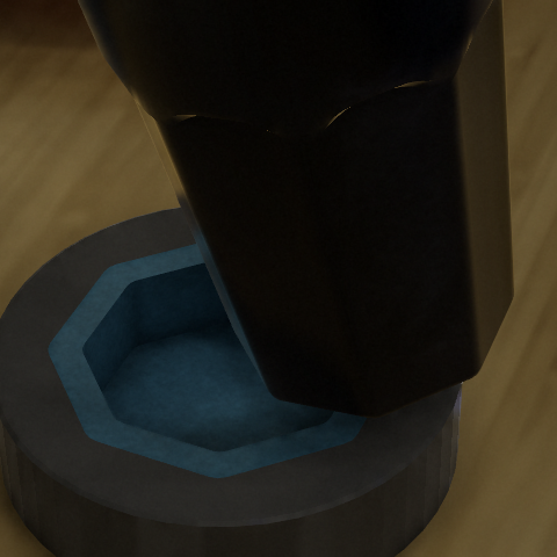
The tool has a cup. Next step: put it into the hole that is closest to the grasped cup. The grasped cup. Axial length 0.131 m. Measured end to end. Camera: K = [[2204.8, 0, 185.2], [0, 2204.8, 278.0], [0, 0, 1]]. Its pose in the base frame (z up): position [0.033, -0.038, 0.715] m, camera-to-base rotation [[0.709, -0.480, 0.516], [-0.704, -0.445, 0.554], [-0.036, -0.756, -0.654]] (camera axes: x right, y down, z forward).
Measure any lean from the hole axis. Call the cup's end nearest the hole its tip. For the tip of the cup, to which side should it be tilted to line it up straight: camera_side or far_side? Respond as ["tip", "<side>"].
["tip", "camera_side"]
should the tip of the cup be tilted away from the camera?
no
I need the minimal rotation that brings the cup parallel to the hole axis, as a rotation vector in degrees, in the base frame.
[5, 10, 0]
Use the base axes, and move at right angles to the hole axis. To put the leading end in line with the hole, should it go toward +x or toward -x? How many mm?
10.9 mm -x
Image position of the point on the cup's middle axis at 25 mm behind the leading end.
(352, 221)
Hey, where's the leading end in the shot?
(373, 316)
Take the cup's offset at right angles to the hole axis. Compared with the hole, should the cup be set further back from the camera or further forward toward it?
Further back
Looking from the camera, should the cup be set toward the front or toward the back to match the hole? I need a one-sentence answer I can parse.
It should be set toward the back.
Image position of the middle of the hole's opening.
(225, 349)
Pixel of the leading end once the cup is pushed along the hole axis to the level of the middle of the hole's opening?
(371, 391)
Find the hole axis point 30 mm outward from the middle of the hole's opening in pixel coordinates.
(221, 234)
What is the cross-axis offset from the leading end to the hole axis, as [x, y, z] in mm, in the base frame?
[-10.9, 29.5, 0.0]
